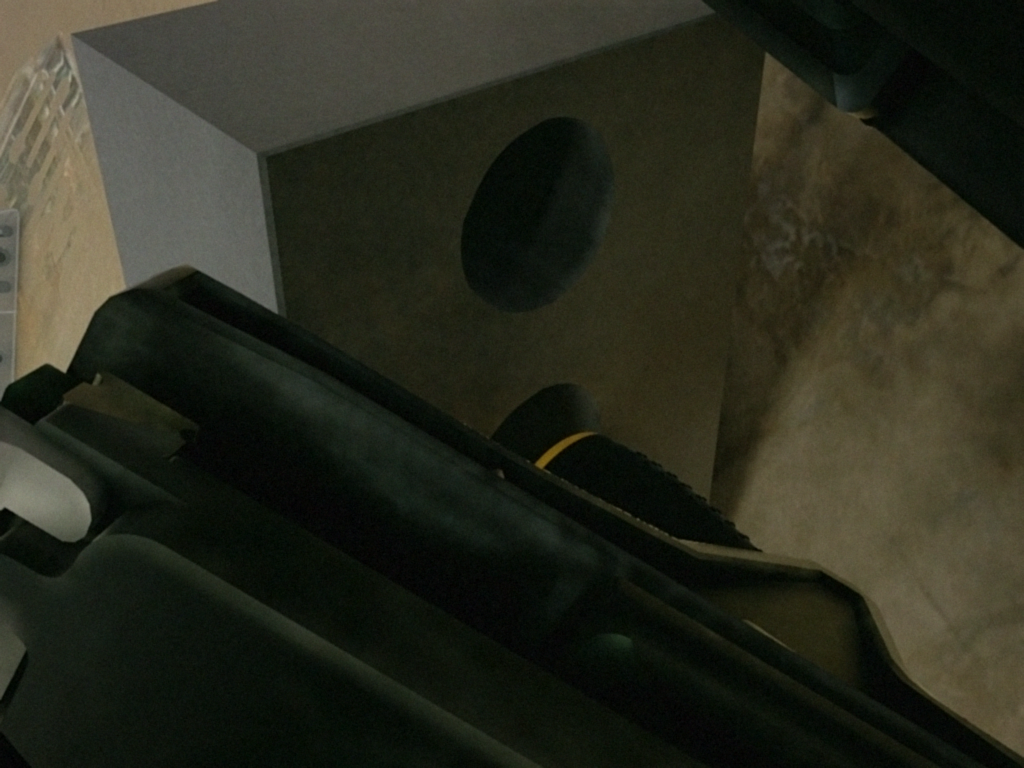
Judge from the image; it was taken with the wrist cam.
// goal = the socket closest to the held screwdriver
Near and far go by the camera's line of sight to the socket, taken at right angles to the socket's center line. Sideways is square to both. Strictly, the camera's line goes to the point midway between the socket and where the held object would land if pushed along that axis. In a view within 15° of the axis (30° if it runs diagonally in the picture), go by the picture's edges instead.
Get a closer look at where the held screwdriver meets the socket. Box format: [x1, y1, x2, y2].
[420, 320, 740, 640]
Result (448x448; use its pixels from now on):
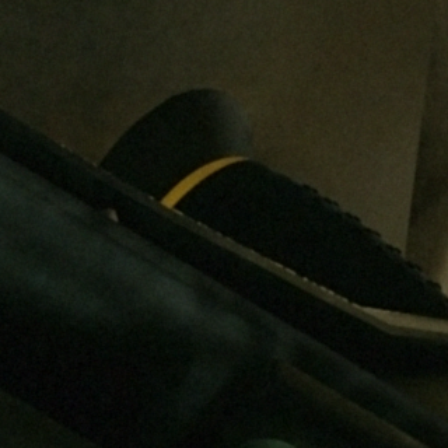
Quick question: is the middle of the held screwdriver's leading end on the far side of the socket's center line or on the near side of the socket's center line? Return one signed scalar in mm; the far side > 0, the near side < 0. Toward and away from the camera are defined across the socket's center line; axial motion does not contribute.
0
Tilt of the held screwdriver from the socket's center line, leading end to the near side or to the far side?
near side
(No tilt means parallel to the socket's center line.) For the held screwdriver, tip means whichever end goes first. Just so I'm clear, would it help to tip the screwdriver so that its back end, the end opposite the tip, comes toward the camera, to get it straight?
Yes
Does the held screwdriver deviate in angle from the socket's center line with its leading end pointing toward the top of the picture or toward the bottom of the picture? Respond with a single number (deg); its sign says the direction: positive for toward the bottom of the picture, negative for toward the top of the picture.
-7
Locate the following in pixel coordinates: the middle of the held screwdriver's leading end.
(181, 207)
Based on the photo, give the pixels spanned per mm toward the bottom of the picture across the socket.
7.9
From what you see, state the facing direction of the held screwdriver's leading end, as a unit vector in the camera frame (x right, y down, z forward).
[-0.64, -0.60, 0.48]
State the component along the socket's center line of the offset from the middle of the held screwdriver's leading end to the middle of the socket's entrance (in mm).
2 mm
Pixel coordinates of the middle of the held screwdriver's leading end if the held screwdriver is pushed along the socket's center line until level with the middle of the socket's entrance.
(170, 199)
